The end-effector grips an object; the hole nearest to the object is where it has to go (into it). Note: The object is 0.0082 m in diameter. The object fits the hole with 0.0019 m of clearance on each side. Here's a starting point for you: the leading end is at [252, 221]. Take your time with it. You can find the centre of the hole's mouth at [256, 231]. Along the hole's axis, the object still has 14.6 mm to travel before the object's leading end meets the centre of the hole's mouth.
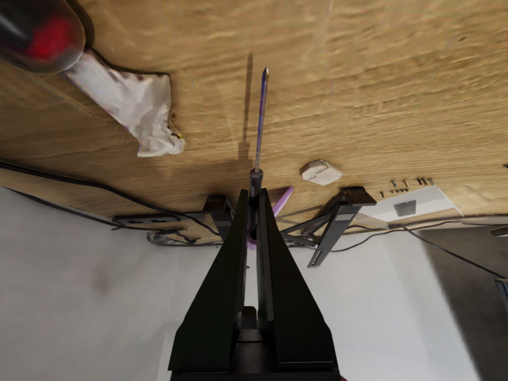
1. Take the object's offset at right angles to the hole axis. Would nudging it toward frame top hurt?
Yes
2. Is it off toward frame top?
Yes
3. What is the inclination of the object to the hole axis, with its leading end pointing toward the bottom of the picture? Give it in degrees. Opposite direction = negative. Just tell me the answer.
12
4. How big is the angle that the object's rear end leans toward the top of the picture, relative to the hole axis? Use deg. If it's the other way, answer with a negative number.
12
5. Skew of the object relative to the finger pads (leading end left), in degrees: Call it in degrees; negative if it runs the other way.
0
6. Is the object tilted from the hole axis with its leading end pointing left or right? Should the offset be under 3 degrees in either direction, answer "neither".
neither
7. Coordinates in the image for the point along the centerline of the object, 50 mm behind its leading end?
[256, 180]
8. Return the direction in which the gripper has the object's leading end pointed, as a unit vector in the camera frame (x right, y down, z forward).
[-0.06, 0.64, 0.77]
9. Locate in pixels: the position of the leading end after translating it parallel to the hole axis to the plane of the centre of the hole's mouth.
[251, 226]
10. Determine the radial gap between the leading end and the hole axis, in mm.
6.9 mm
